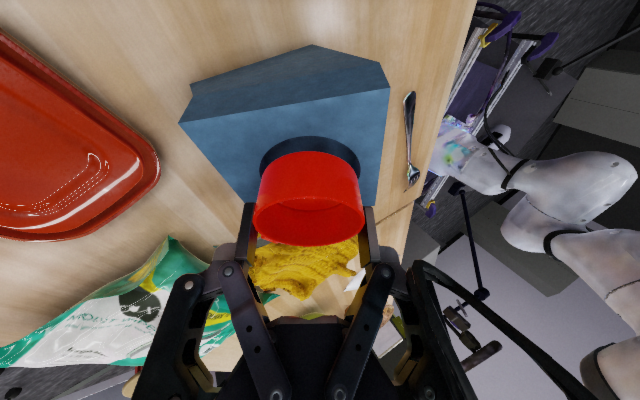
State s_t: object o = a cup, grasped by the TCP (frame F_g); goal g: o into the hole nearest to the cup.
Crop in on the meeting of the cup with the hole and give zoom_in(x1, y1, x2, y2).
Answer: zoom_in(220, 70, 410, 260)
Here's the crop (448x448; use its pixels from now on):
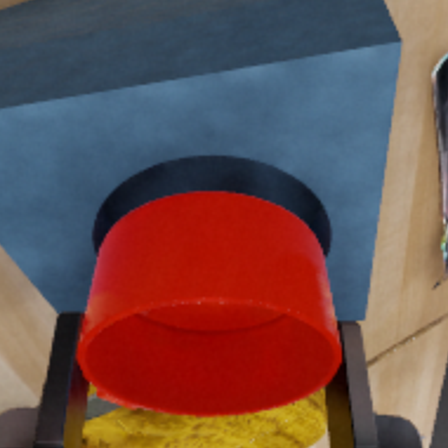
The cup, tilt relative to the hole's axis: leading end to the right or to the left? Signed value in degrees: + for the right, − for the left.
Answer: 0.9
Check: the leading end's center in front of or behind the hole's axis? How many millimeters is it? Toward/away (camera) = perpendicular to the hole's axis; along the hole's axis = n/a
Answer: Behind, 4.0 mm
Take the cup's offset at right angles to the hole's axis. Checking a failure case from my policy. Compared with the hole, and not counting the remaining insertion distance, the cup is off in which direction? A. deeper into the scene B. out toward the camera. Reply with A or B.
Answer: A
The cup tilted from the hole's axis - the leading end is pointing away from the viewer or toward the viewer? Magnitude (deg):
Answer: Toward, 1.0 deg
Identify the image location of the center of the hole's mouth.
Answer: [213, 251]
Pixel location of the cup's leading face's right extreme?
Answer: [321, 269]
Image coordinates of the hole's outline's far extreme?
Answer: [214, 315]
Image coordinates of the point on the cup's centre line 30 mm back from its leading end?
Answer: [212, 353]
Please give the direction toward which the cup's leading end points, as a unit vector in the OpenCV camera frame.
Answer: [-0.02, -0.84, 0.55]
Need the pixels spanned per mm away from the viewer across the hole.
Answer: 2.1
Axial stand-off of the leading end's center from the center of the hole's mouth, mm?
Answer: 4.4 mm
